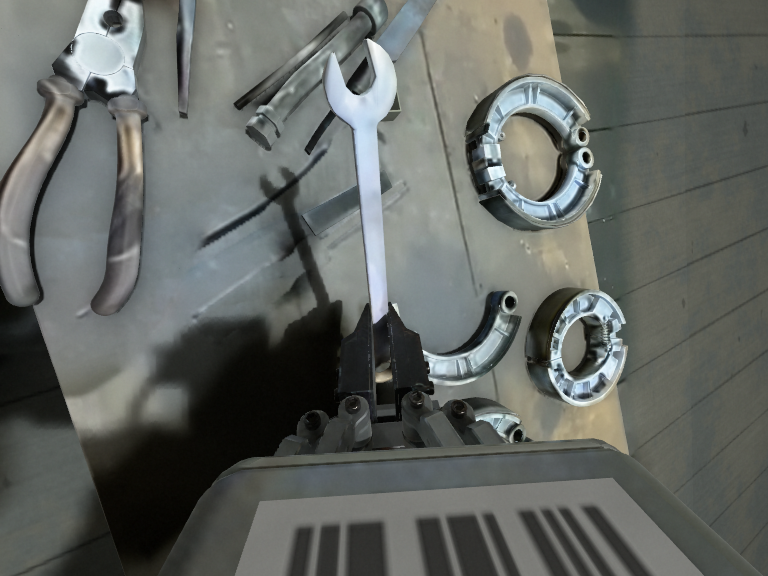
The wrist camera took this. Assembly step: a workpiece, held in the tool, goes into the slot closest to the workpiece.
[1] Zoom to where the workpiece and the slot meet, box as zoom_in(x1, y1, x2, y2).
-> zoom_in(280, 260, 490, 470)
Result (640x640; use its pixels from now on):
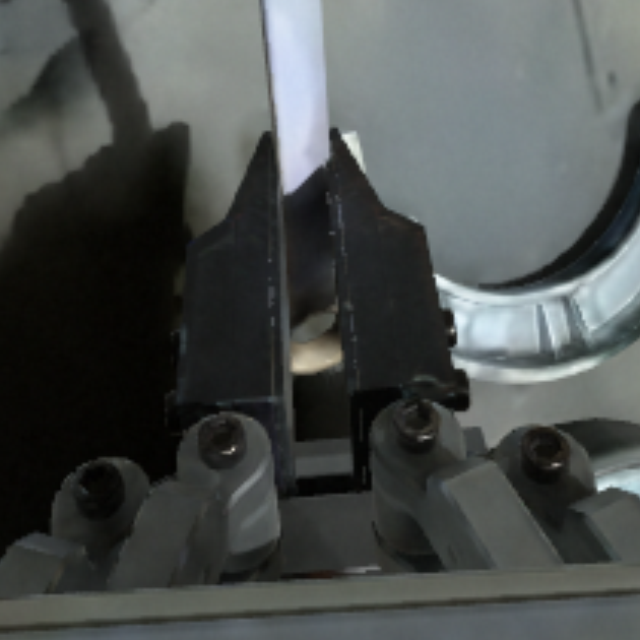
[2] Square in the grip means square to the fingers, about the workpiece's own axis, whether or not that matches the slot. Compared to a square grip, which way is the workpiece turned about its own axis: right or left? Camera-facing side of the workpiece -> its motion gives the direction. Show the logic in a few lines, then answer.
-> Across its leading end, its midline runs from [290, 368] to [341, 351]
Square in the fingers, that would run from [288, 362] to [343, 358]
So it's rolled about 19° right
Final answer: right
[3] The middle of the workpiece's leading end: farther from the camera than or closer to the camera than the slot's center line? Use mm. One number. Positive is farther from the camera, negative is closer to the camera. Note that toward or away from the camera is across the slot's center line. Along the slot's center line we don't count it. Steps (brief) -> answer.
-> Leading end at [315, 360], slot at [325, 475]
Gap along the axis ≈ 26.2 mm
Pushed straight in, it lands at [324, 469]
Its miss has a component of 6.5 px farther from the camera
Scale that way ≈ 4.01 px/mm
Offset = 6.5 / 4.01 = 1.6 mm
Final answer: 1.6
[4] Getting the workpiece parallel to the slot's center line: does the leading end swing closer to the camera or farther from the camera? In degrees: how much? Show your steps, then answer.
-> Leading end at [315, 360]
50 mm back along its center line: [300, 136]
If it were straight, that would be at [295, 110]
The difference has a component of 22.3 px closer to the camera
At about 2.8 px/mm, that's 22.3 / 2.8 = 8.0 mm
Its rear end leans asin(8.0 / 50) = 9° that way, so its leading end points farther from the camera
Final answer: closer, 9 degrees
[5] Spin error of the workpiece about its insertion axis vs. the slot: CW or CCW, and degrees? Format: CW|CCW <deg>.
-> CCW 18
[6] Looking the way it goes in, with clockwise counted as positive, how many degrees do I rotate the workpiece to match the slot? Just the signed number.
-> +18
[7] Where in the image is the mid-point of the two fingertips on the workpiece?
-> [300, 133]
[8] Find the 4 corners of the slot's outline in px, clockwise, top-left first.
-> [272, 461], [375, 452], [381, 490], [272, 500]
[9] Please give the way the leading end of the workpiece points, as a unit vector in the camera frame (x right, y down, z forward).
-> [0.05, 0.84, 0.54]
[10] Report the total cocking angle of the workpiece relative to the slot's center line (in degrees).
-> 9 degrees
